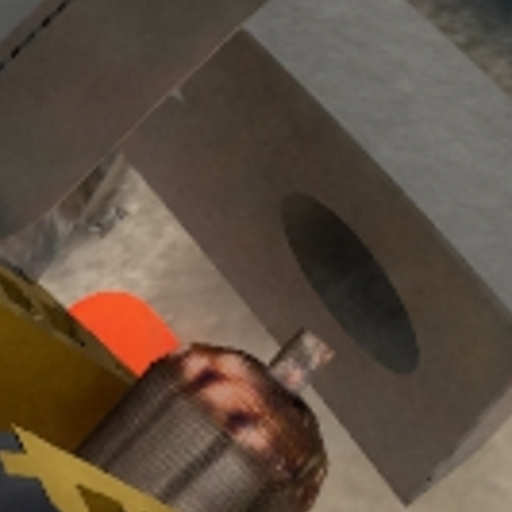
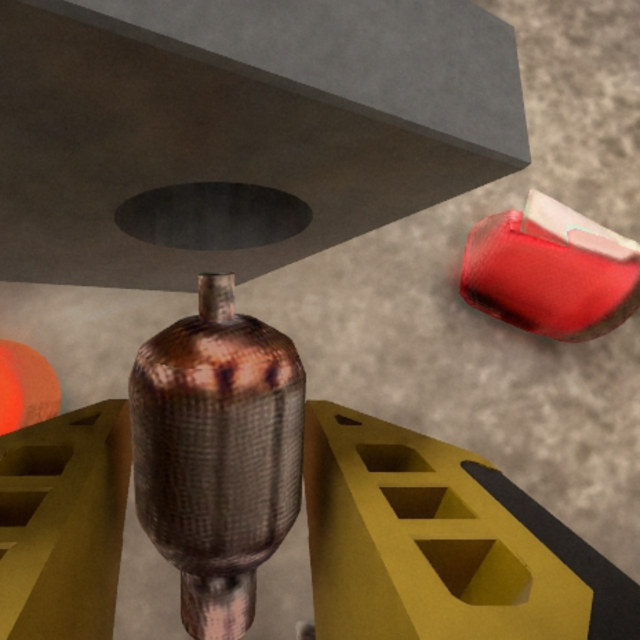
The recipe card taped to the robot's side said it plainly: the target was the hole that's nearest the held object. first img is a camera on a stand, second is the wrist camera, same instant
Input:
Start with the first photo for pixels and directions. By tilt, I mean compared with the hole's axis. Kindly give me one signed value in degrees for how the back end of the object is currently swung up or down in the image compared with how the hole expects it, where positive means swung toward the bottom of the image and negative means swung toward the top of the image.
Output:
+12°
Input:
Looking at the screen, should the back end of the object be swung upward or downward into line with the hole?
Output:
upward
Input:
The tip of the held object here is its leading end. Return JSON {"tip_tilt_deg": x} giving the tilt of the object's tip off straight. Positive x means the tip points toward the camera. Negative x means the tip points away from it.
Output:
{"tip_tilt_deg": 16}
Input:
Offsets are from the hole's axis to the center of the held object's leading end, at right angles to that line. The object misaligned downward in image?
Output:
Yes
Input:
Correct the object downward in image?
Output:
No
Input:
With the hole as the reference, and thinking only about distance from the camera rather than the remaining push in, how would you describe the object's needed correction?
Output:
Closer to the camera
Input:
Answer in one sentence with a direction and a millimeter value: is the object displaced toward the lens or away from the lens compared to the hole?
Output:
It is displaced 5.1 mm away from the lens.
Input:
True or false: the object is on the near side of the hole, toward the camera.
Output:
False
